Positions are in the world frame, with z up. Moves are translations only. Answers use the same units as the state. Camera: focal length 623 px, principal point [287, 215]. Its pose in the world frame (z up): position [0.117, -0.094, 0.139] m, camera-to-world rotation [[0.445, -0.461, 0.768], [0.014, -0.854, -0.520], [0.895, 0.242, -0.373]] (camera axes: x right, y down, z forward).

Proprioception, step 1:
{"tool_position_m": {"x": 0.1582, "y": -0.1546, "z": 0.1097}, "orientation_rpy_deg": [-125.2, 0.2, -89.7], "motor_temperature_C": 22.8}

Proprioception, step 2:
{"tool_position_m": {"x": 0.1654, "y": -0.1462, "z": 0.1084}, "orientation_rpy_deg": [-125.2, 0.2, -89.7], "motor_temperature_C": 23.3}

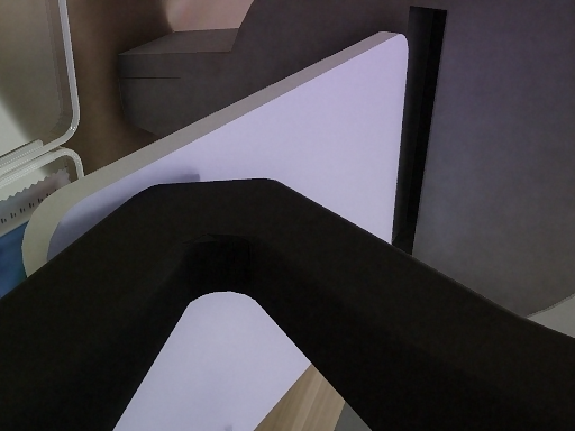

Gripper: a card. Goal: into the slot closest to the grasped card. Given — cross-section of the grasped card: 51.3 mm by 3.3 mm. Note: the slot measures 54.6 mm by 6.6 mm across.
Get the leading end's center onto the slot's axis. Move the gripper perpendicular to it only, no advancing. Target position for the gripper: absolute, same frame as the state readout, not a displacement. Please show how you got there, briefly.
Now at {"x": 0.1654, "y": -0.1462, "z": 0.1084}
Move by {"x": 0.0000, "y": 0.0008, "z": 0.0022}
x: 0.1654 + 0.0000 = 0.1654
y: -0.1462 + 0.0008 = -0.1454
z: 0.1084 + 0.0022 = 0.1106
Final answer: {"x": 0.1654, "y": -0.1454, "z": 0.1106}
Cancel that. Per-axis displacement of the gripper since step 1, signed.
{"x": 0.0072, "y": 0.0084, "z": -0.0013}
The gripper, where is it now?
{"x": 0.1654, "y": -0.1462, "z": 0.1084}
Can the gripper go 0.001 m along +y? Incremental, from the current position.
{"x": 0.0000, "y": 0.0010, "z": 0.0000}
